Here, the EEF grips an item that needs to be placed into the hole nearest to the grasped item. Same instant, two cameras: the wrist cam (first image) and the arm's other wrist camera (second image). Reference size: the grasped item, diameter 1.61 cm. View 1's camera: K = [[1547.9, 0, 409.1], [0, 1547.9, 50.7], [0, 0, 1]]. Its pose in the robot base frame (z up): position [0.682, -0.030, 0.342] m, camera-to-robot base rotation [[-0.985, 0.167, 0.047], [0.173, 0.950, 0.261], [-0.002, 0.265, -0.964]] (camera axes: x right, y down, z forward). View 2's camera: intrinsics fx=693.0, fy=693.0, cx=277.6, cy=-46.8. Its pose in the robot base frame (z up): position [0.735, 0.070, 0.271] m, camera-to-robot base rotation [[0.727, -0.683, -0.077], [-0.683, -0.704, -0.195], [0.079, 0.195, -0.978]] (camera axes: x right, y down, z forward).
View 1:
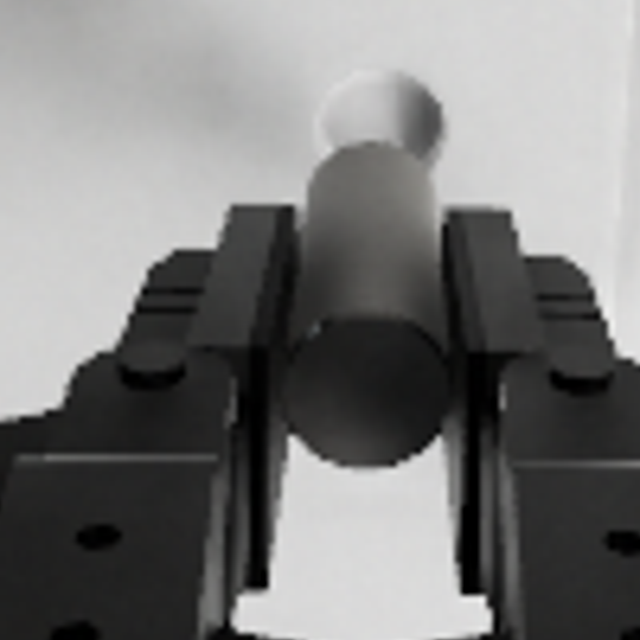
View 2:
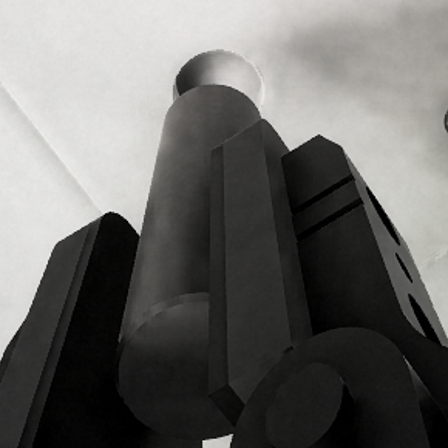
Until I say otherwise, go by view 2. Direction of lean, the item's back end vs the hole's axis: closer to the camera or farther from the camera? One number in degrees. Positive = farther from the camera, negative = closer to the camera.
1
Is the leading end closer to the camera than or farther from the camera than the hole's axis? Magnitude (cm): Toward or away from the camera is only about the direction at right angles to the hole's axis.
closer, 0.23 cm
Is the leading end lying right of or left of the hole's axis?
left
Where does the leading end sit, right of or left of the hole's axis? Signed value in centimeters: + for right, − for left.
-0.08
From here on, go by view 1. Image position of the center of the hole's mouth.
(380, 131)
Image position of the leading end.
(371, 202)
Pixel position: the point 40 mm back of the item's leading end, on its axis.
(367, 349)
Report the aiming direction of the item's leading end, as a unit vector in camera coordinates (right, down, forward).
[-0.01, -0.26, 0.97]
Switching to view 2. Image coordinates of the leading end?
(213, 129)
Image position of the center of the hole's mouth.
(218, 93)
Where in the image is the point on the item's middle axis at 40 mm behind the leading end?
(204, 302)
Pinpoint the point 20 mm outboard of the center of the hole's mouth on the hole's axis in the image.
(218, 141)
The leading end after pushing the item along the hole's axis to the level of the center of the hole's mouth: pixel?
(214, 82)
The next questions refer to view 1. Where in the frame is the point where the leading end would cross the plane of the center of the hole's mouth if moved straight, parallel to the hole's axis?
(375, 147)
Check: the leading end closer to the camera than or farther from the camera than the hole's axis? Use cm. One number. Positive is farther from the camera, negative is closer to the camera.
0.24
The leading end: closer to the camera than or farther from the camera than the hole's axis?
farther
